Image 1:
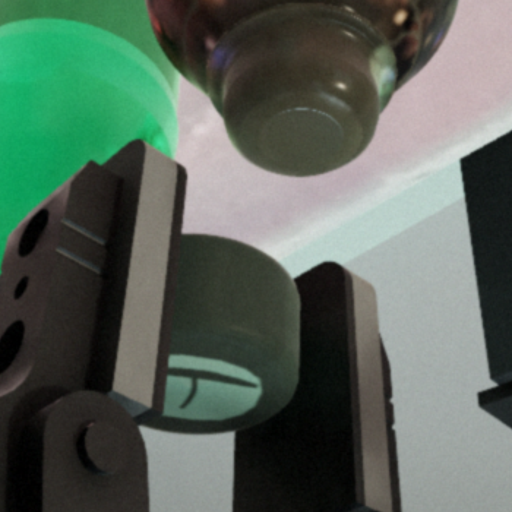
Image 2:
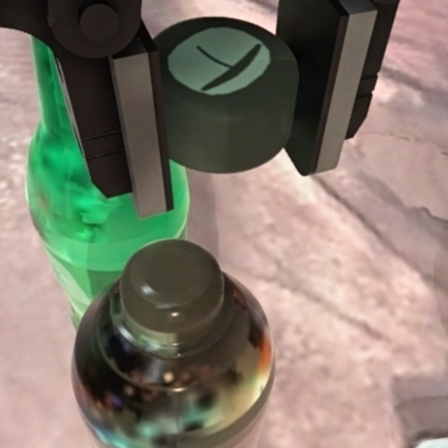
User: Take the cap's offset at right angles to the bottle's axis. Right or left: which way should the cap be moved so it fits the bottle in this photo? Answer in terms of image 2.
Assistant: left
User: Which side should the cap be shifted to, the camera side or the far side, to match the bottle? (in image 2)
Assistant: The camera side, 10 mm.
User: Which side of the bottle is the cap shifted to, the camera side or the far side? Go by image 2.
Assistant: The far side, 10 mm.
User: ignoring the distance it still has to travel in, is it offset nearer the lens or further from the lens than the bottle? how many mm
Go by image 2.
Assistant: further from the lens, 10 mm
